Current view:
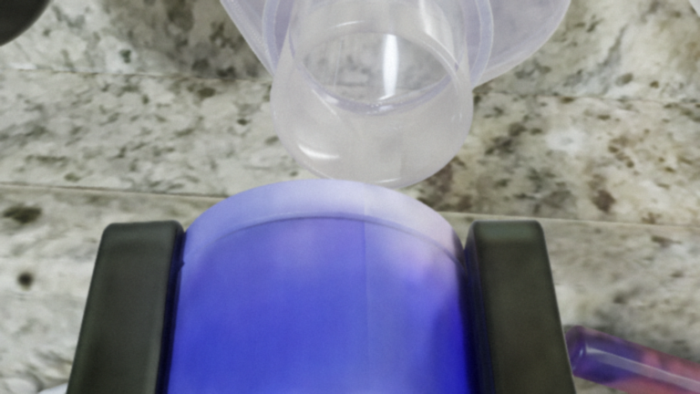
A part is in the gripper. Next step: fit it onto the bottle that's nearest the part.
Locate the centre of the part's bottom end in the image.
(321, 269)
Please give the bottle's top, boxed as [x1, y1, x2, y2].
[270, 17, 474, 191]
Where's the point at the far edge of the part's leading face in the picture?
(313, 337)
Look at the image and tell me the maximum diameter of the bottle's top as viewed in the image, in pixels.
205 px
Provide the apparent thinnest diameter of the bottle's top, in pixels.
171 px
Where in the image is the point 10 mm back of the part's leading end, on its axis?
(320, 353)
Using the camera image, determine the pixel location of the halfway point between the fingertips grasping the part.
(320, 268)
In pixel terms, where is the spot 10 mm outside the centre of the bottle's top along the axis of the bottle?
(366, 160)
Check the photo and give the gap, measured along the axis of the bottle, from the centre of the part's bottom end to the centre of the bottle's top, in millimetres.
21.5 mm
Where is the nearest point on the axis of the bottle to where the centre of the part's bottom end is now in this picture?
(361, 227)
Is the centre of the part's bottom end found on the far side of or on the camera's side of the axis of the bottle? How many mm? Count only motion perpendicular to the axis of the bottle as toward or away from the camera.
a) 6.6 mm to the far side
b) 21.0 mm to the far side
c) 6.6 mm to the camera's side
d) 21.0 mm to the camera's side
a
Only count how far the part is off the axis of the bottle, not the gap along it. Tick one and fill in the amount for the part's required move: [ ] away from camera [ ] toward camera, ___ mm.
Toward camera, 6.6 mm
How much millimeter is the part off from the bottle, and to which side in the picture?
3.7 mm to the left
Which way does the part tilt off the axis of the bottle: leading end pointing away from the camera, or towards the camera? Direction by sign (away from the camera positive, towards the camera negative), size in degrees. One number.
-11.1
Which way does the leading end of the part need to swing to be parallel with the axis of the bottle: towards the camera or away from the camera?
Away
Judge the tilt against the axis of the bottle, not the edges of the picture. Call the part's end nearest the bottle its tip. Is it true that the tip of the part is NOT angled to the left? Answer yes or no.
no
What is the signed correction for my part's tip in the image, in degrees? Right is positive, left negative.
5.7°
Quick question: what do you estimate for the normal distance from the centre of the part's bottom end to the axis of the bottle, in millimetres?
7.5 mm
